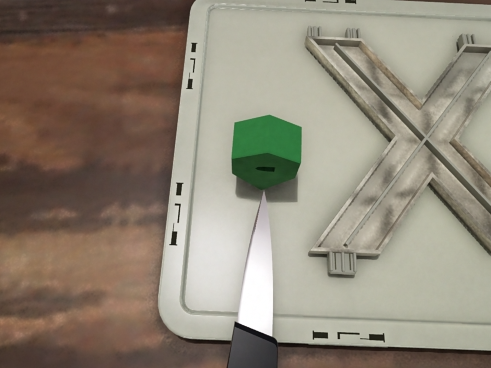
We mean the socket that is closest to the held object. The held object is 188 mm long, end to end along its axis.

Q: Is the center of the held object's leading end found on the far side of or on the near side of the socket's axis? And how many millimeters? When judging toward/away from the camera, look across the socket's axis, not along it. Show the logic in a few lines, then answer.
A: Leading end at (264, 190), socket at (264, 168)
Gap along the axis ≈ 11.8 mm
Pushed straight in, it lands at (265, 169)
Its miss has a component of 0.7 px to the far side
Scale that way ≈ 0.74 px/mm
Offset = 0.7 / 0.74 = 0.9 mm
Final answer: Far side, 0.9 mm
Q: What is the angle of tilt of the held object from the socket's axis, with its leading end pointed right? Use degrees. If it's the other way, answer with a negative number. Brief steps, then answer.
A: Leading end at (264, 190)
50 mm back along its center line: (256, 287)
If it were straight, that would be at (259, 288)
The difference has a component of 2.7 px left
At about 2.11 px/mm, that's 2.7 / 2.11 = 1.3 mm
Its rear end leans asin(1.3 / 50) = 1° that way, so its leading end points right
Final answer: 1
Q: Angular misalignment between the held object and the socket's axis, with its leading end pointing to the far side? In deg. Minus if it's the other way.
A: 4
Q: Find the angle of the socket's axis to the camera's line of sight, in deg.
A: 67°
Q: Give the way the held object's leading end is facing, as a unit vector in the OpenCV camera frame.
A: [0.09, -0.90, 0.42]
